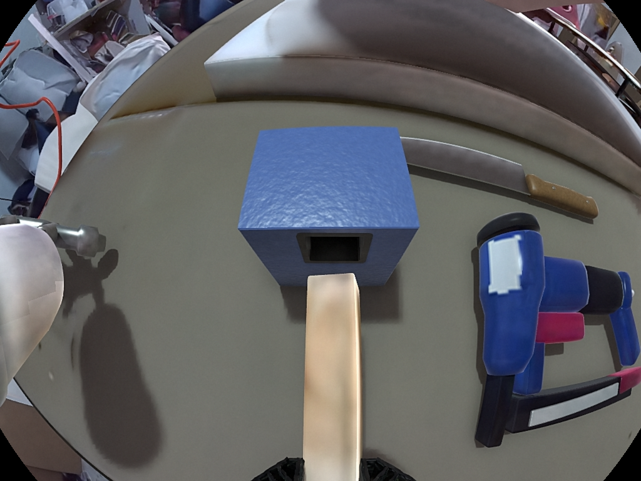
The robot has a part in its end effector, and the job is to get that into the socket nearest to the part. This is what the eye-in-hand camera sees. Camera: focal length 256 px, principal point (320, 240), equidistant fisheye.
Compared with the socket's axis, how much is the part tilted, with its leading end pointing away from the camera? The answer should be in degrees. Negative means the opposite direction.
3.9
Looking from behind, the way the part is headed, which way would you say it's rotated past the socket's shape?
Counterclockwise.
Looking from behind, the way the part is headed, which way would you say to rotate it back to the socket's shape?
Clockwise.
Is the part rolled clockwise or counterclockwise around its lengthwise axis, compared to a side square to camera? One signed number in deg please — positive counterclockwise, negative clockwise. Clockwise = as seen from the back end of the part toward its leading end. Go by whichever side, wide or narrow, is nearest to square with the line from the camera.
10.2
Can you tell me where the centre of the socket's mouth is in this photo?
(334, 250)
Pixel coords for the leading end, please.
(335, 282)
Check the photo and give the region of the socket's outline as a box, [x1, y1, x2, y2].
[303, 236, 365, 261]
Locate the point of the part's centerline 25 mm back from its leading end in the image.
(335, 345)
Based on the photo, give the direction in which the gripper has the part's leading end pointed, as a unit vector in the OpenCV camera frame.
[0.02, -0.87, 0.49]
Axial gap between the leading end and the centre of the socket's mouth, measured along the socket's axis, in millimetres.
14.3 mm
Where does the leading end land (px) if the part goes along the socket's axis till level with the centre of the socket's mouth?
(334, 249)
